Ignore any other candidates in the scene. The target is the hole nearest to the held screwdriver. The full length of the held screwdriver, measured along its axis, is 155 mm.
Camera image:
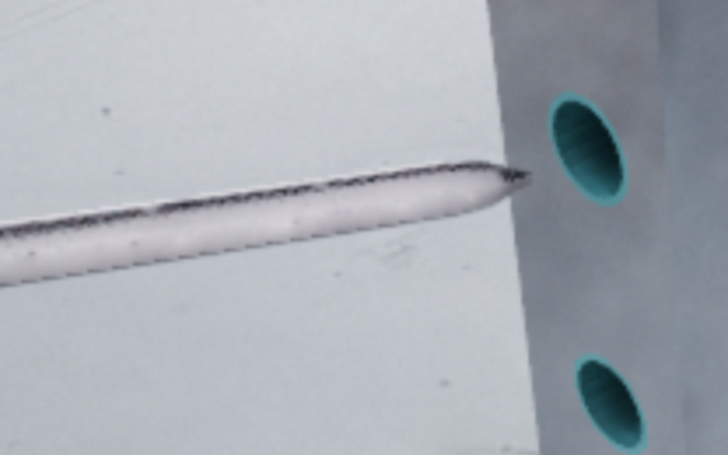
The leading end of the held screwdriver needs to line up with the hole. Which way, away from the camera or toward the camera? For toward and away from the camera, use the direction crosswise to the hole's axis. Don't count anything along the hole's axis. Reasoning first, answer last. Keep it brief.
Leading end at (529, 177), hole at (587, 150)
Gap along the axis ≈ 7.1 mm
Pushed straight in, it lands at (601, 145)
Its miss has a component of 15.1 px toward the camera
Scale that way ≈ 6.54 px/mm
Offset = 15.1 / 6.54 = 2.3 mm
Answer: away
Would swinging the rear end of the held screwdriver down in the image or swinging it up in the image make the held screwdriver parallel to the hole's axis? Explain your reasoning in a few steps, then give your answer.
Leading end at (529, 177)
30 mm back along its center line: (135, 231)
If it were straight, that would be at (169, 338)
The difference has a component of 111.3 px up in the image
At about 15.07 px/mm, that's 111.3 / 15.07 = 7.4 mm
Its rear end leans asin(7.4 / 30) = 14° that way, so its leading end points down in the image
Answer: down
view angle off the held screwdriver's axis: 61°
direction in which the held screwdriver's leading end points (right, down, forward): [0.79, -0.14, 0.60]
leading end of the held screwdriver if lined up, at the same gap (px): (515, 182)
